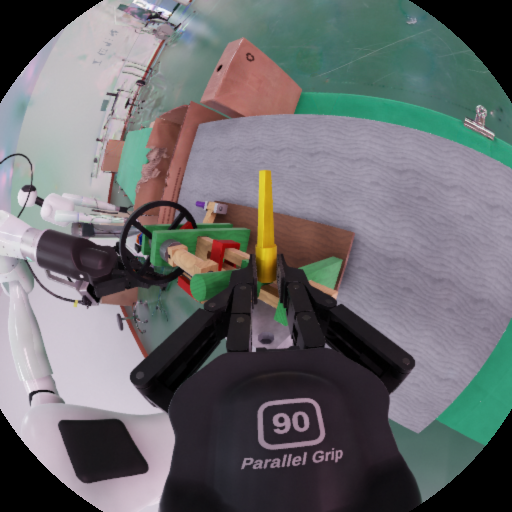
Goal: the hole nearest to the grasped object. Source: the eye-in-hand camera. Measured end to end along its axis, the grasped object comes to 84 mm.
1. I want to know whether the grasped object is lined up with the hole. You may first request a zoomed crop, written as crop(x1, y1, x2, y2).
crop(170, 190, 370, 390)
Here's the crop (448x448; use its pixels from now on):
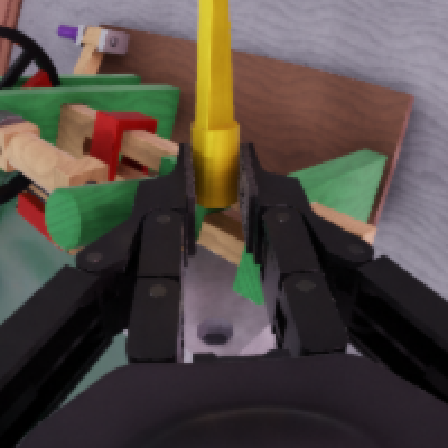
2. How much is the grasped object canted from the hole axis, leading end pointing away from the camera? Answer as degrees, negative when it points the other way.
-11
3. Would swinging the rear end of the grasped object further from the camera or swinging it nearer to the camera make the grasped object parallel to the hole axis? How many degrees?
Nearer, 11 deg
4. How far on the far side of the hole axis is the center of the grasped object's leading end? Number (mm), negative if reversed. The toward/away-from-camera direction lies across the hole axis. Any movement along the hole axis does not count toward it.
-3.3
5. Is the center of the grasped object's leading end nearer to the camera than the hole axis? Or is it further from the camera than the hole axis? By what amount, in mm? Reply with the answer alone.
Nearer, 3.3 mm
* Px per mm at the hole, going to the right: 2.1
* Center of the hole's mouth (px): (215, 331)
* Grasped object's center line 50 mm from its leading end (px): (214, 59)
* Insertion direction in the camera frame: [0.03, 0.87, 0.49]
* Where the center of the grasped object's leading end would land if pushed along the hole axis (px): (215, 336)
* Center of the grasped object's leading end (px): (215, 198)
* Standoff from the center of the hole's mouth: 81.2 mm
